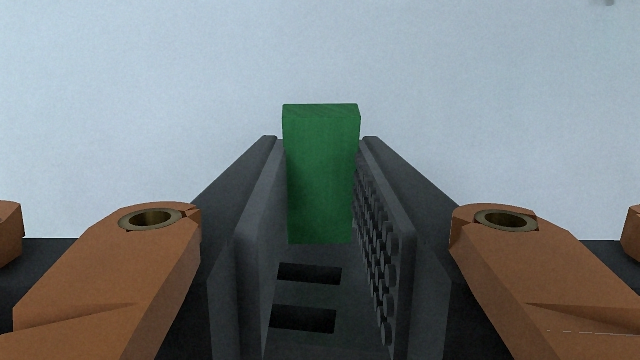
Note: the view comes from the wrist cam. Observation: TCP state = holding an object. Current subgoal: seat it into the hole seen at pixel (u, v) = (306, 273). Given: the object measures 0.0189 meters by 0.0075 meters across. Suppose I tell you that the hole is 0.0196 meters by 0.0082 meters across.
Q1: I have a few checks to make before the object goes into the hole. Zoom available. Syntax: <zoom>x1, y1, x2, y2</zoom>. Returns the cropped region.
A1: <zoom>150, 60, 440, 350</zoom>
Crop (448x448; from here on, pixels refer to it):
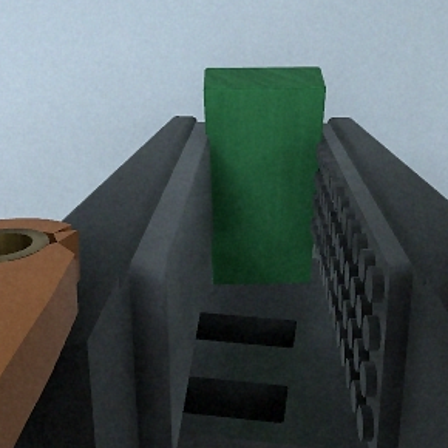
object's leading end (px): x=260, y=271
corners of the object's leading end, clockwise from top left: x=213, y=259, x=306, y=257, x=310, y=284, x=212, y=286
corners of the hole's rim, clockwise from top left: x=195, y=311, x=297, y=320, x=293, y=348, x=185, y=338
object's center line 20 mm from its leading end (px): x=262, y=190
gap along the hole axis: 0.5 cm
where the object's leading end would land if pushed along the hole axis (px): x=260, y=294
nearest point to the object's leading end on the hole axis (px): x=242, y=304
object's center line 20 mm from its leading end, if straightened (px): x=261, y=179
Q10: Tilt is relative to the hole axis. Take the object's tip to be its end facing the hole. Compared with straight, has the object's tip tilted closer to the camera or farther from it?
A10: Farther from the camera.
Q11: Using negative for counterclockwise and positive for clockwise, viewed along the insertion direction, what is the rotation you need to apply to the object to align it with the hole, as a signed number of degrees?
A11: +10°
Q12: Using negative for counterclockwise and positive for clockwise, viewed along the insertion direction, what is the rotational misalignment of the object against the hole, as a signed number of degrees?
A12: -10°
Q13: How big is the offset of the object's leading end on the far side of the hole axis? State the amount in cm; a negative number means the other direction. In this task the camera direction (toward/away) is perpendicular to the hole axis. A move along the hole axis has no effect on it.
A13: 1.1
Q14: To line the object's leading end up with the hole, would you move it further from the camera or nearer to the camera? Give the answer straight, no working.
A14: nearer
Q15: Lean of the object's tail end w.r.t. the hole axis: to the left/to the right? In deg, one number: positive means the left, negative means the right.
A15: 0
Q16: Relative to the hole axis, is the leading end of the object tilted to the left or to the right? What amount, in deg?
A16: 0°
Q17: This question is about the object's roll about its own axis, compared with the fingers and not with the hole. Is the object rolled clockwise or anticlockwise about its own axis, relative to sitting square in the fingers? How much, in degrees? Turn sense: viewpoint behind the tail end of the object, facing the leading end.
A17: 2° anticlockwise
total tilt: 12°
